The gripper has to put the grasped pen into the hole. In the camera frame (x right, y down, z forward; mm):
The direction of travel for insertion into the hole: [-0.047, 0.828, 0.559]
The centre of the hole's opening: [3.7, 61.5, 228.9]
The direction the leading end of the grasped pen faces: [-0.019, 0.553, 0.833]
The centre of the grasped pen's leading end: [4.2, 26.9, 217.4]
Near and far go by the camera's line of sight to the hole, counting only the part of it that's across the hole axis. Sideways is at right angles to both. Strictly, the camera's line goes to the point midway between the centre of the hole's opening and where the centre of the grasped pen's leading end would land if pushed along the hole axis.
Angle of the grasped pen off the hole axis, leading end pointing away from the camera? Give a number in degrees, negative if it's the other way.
22

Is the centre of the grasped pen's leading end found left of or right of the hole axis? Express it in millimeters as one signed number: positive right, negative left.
-2

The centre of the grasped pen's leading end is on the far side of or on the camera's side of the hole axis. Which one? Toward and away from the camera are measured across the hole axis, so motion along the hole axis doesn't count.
Far side
